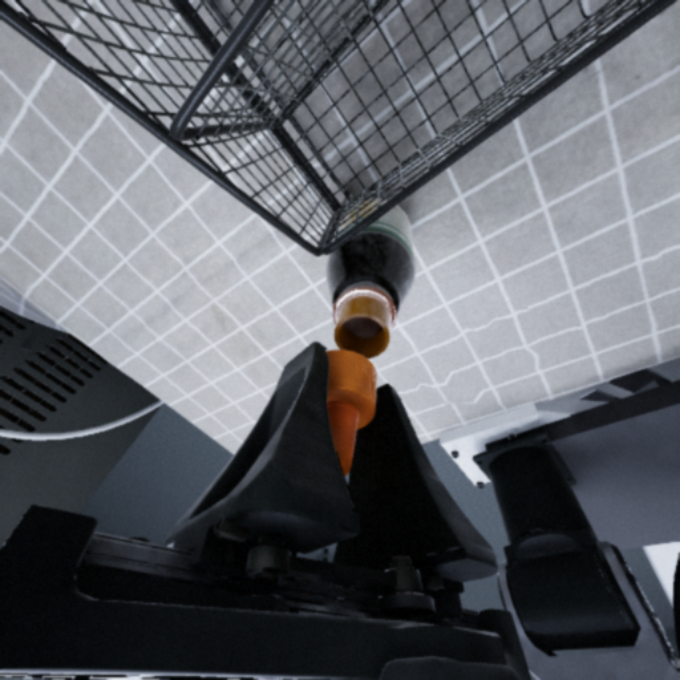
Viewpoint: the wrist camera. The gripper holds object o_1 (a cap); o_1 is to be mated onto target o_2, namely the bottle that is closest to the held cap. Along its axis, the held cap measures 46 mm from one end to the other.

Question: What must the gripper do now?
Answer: Tilt the cap's tail end 4.3 degrees left and 5.6 degrees closer to the camera, pivoting on its leading end. Shift the cap 6.3 mm right and 13.0 mm closer to the camera. Then slide it straight on.
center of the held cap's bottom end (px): [341, 374]
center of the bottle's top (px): [361, 337]
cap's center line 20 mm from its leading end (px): [337, 412]
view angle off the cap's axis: 48.1 degrees
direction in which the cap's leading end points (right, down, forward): [0.06, -0.67, 0.74]
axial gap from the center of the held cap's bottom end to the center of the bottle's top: 12.5 mm
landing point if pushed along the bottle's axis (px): [344, 357]
